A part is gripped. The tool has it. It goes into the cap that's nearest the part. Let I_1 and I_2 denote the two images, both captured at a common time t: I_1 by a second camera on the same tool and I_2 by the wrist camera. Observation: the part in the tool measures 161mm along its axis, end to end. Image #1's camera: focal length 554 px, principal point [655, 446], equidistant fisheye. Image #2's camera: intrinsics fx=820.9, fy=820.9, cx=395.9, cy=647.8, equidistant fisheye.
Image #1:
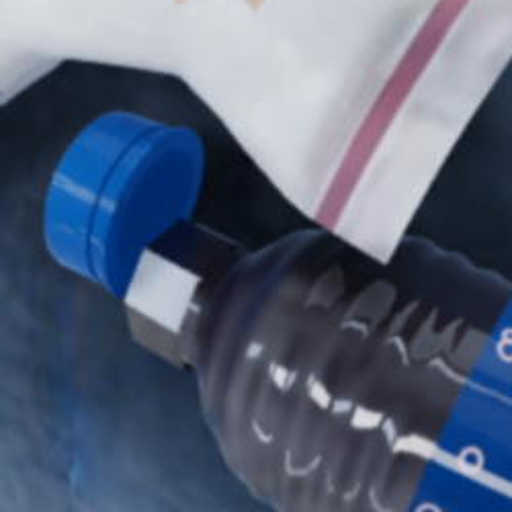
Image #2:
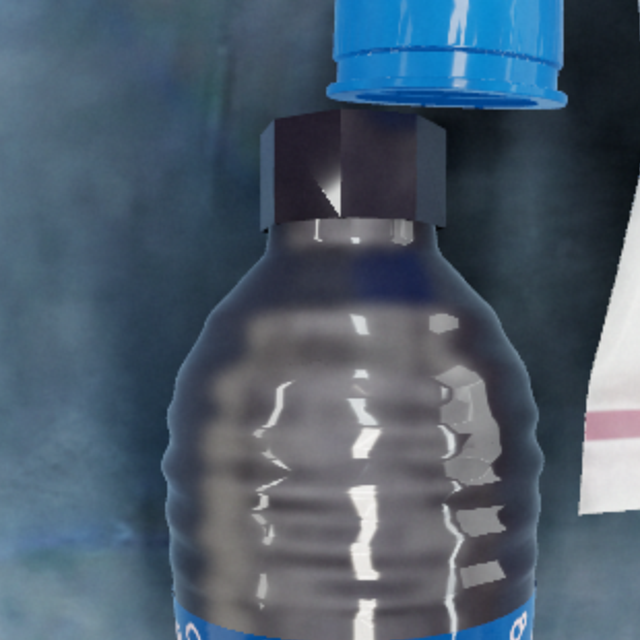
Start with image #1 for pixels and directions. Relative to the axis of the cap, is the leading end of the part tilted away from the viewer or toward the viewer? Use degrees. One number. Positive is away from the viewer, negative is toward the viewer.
10

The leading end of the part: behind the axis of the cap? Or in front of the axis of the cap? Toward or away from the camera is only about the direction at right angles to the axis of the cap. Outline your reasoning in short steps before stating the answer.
Image #1: leading end at [168, 281], cap at [156, 214]
Image #2: leading end at [352, 130], cap at [446, 98]
Let g be the gap along the axis, d the offset away from image #1's camera, and s the offset downward in image #1
s ≈ 10.6 mm
In image #1 it looks 7.8 mm out along the axis: 0.88 g + 0.48 d - 0.02 s = 7.8
In image #2 it looks 4.9 mm out along the axis: 1.0 g + 0.07 d - 0.04 s = 4.9
Solving: g = 4.8 mm, d = 8.0 mm
So: Behind
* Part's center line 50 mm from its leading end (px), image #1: [370, 387]
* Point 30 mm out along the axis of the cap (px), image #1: [284, 267]
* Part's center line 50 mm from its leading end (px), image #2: [352, 466]
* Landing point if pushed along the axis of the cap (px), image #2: [352, 99]
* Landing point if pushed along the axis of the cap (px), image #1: [150, 273]

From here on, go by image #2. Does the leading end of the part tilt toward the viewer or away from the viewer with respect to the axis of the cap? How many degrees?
Away, 11 degrees

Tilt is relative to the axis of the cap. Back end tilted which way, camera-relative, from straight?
Toward the camera.
